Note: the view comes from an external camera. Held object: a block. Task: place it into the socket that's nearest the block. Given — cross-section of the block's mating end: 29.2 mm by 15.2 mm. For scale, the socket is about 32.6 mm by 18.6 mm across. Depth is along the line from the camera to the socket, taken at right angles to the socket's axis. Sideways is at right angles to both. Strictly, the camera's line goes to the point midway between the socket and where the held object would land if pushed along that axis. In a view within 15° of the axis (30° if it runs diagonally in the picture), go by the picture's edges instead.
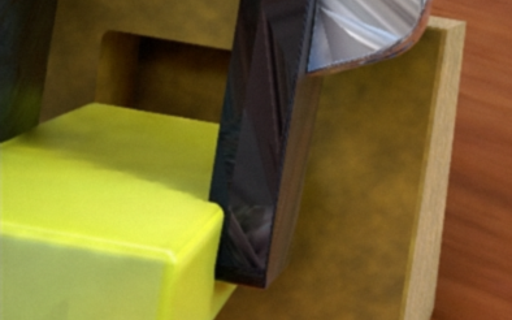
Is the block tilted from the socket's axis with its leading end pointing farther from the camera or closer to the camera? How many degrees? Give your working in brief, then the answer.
If it were straight, the block would be seen about 23° from end-on
It's seen about 19° from end-on
Its tail end leans 23 - 19 = 4° closer to the camera, so its leading end points farther from the camera
Answer: 4° farther
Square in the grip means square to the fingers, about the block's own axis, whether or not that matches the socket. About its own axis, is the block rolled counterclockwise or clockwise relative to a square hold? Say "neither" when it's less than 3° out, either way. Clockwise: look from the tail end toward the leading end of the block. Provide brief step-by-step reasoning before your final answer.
Across its leading end, its midline runs from (81, 151) to (285, 185)
Square in the fingers, that would run from (81, 152) to (285, 185)
So it's rolled about 0°
Answer: neither
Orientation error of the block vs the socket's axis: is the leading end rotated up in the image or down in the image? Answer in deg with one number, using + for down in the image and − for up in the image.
-4
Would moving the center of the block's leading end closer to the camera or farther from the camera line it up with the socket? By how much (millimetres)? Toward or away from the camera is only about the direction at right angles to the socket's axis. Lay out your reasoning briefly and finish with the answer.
Leading end at (183, 168), socket at (202, 109)
Gap along the axis ≈ 4.7 mm
Pushed straight in, it lands at (195, 163)
Its miss has a component of 28.4 px farther from the camera
Scale that way ≈ 6.53 px/mm
Offset = 28.4 / 6.53 = 4.3 mm
Answer: 4.3 mm closer
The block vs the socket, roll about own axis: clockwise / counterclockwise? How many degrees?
1° clockwise
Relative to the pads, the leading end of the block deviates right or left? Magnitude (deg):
0°
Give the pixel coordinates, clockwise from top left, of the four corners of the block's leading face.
(86, 99), (292, 134), (278, 236), (76, 202)
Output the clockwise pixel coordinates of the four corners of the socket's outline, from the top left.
(100, 27), (319, 65), (303, 190), (89, 152)
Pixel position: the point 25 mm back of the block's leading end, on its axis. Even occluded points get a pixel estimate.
(127, 212)
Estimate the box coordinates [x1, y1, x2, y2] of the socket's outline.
[89, 27, 319, 190]
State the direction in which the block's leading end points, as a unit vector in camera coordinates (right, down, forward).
[-0.01, -0.21, 0.98]
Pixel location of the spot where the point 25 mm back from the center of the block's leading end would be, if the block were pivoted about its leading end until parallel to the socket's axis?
(107, 205)
